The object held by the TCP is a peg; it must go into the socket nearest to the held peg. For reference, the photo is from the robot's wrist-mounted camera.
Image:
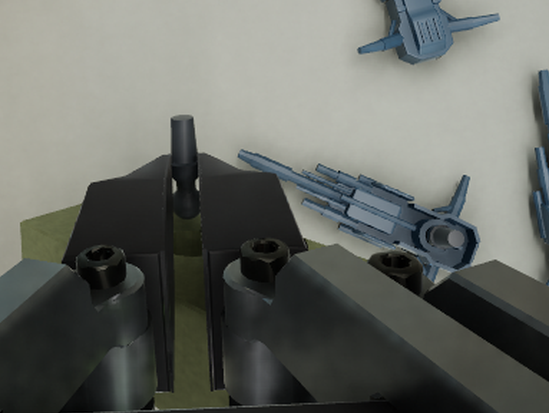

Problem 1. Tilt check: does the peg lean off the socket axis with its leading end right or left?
right
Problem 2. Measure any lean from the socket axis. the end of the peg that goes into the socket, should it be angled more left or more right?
left
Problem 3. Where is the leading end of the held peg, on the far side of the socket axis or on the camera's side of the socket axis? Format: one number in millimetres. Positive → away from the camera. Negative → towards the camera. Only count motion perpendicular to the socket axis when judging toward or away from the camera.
9.8
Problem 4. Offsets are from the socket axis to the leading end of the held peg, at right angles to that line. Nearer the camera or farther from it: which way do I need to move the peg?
Nearer the camera.
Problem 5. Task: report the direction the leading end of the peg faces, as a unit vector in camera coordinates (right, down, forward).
[0.06, 0.96, 0.27]
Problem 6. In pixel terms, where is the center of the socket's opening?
(191,243)
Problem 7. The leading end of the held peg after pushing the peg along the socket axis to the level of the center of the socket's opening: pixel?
(188,225)
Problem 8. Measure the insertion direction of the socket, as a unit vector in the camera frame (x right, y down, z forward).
[0.00, 0.97, 0.22]
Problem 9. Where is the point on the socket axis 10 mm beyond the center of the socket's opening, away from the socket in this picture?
(192,196)
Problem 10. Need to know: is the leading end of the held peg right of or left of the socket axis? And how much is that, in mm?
left, 0.9 mm
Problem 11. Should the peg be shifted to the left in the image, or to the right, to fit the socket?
It should be shifted to the right.
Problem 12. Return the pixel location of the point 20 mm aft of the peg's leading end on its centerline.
(183,131)
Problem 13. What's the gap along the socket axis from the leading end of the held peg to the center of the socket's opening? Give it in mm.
1.6 mm
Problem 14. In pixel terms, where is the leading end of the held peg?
(188,218)
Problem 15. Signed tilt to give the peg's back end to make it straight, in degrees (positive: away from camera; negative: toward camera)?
+3°
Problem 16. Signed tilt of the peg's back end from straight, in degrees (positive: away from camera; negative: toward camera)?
-3°
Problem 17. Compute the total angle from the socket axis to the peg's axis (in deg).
5 degrees
